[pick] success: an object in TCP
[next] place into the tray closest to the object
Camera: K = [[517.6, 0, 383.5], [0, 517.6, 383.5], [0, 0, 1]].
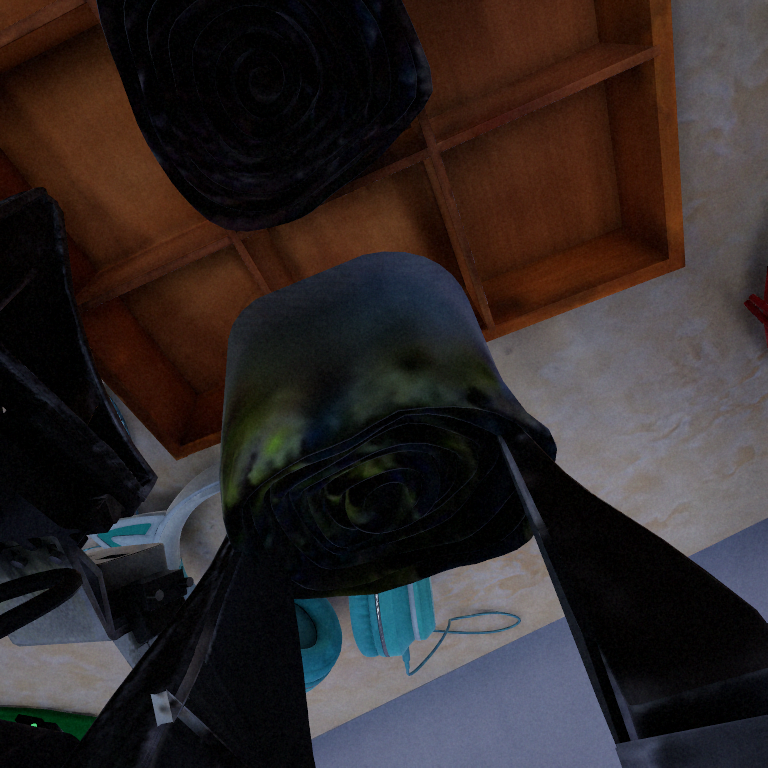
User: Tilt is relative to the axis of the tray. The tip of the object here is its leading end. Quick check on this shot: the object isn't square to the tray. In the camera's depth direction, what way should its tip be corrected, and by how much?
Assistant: Away from the camera, 12°
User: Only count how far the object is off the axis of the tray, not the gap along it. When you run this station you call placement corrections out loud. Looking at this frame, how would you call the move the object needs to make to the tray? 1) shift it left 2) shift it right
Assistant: 2
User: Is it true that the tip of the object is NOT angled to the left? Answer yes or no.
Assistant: no
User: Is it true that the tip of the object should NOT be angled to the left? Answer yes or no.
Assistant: yes
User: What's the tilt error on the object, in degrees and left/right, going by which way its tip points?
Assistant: 2° left
